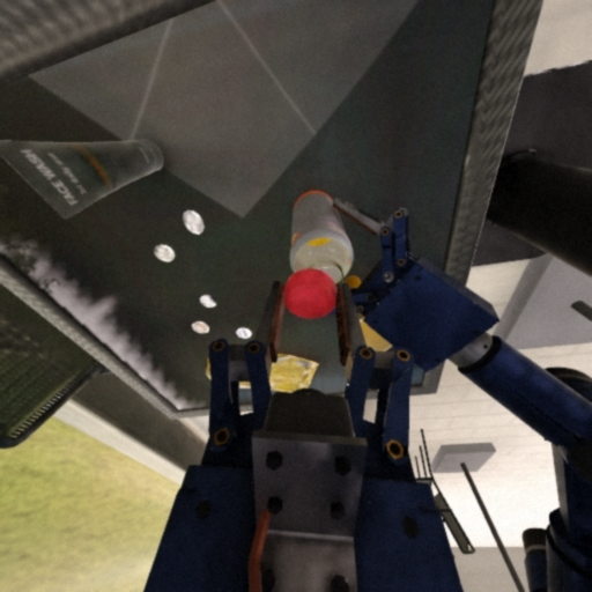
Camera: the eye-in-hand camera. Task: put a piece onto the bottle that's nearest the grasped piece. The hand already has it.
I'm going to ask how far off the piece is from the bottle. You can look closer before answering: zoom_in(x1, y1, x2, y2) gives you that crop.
zoom_in(260, 230, 390, 360)
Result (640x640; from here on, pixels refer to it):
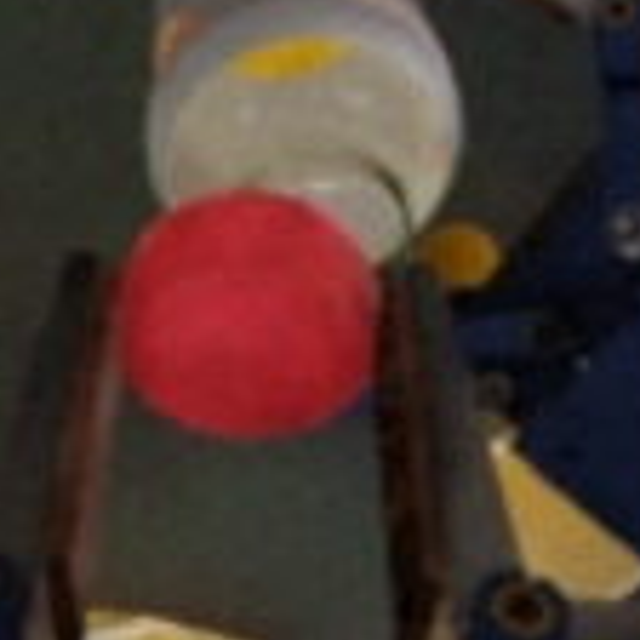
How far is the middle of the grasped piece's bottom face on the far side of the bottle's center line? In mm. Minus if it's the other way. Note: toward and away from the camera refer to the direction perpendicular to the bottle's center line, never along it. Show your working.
Leading end at (249,277), bottle at (320,259)
Gap along the axis ≈ 10.2 mm
Pushed straight on, it lands at (246,240)
Its miss has a component of 27.2 px toward the camera
Scale that way ≈ 5.04 px/mm
Offset = 27.2 / 5.04 = 5.4 mm
=> -5.4
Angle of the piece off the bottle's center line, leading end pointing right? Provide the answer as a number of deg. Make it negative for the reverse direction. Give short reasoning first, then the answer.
Leading end at (249,277)
10 mm back along its center line: (247,324)
If it were straight, that would be at (251,316)
The difference has a component of 5.0 px left
At about 6.72 px/mm, that's 5.0 / 6.72 = 0.7 mm
Its rear end leans asin(0.7 / 10) = 4° that way, so its leading end points right
=> 4
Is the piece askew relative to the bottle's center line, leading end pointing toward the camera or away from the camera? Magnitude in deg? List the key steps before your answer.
If it were straight, the piece would be seen about 36° from end-on
It's seen about 45° from end-on
Its rear end leans 45 - 36 = 9° away from the camera, so its leading end points toward the camera
=> 9° toward
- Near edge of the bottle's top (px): (313,181)
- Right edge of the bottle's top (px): (412,248)
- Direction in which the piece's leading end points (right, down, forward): [0.06, -0.73, 0.68]
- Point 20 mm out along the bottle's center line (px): (331,335)
